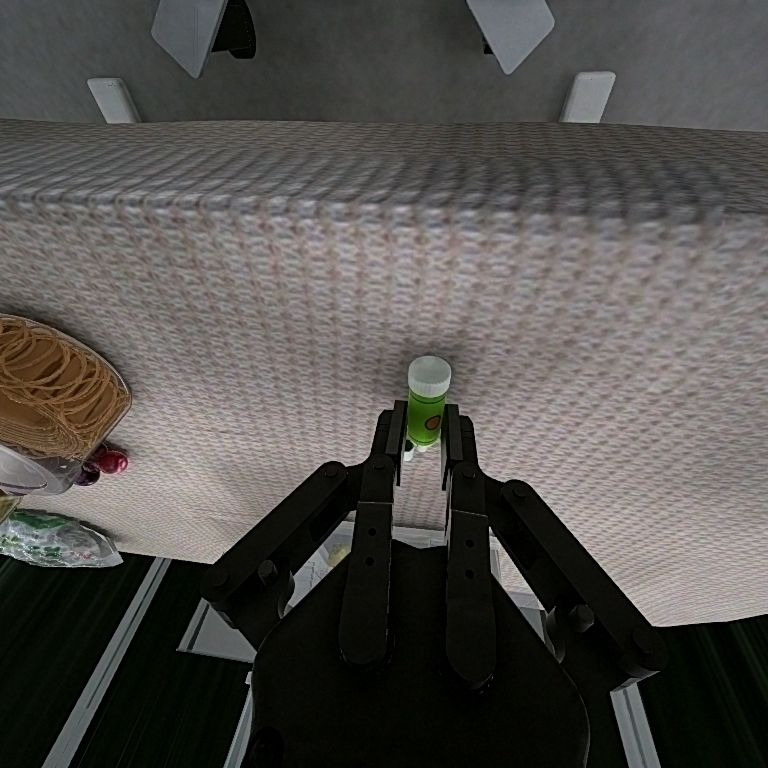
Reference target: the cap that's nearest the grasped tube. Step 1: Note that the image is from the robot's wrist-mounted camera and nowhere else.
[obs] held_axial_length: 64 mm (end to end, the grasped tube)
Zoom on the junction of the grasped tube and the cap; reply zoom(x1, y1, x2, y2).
zoom(380, 390, 480, 490)
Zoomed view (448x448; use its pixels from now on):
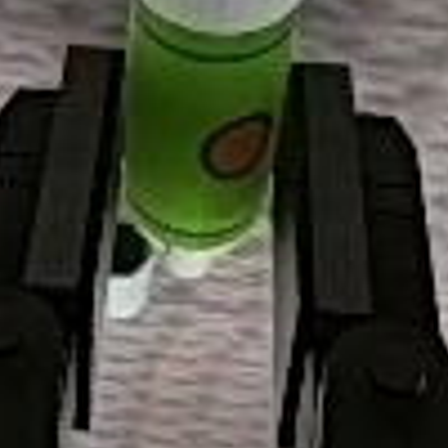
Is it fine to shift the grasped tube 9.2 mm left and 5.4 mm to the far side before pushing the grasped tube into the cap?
Yes. It's already straight, so go ahead.
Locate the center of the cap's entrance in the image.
(117, 249)
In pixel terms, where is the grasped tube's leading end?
(186, 258)
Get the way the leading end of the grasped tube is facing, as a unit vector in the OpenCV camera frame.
[0.03, 0.68, 0.73]
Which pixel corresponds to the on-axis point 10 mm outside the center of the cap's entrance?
(118, 208)
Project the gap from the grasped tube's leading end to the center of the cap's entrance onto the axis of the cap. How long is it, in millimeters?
7.8 mm
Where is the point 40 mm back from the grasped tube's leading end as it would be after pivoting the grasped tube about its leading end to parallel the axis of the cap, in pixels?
(203, 63)
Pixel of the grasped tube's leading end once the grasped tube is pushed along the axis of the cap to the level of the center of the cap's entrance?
(184, 289)
